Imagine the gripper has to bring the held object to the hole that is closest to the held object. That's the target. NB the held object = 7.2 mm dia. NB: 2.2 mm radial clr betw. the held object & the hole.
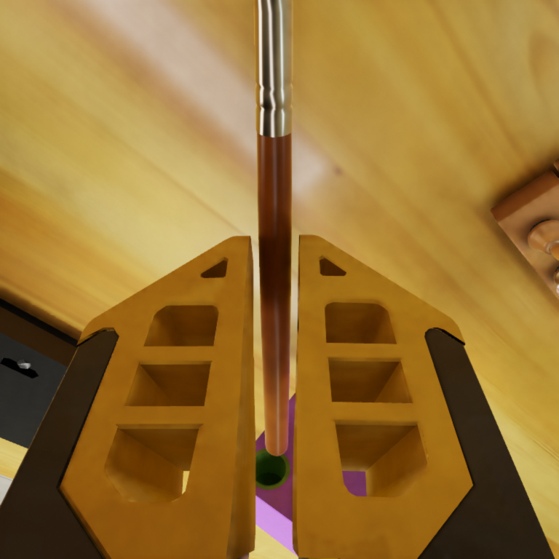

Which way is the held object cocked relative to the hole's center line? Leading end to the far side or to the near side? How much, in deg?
0.9 deg to the far side
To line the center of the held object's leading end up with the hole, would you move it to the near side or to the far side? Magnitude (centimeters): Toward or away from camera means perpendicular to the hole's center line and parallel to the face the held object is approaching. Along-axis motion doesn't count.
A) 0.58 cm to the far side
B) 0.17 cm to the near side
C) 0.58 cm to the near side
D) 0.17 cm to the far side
B
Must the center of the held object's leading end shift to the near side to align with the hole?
Yes
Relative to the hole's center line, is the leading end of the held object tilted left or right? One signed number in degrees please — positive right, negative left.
0.9
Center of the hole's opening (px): [268, 468]
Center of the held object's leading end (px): [276, 448]
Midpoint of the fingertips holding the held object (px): [275, 244]
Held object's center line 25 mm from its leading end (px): [276, 403]
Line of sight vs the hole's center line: 27.4 deg
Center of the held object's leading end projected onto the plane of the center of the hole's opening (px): [276, 463]
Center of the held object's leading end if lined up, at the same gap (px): [268, 453]
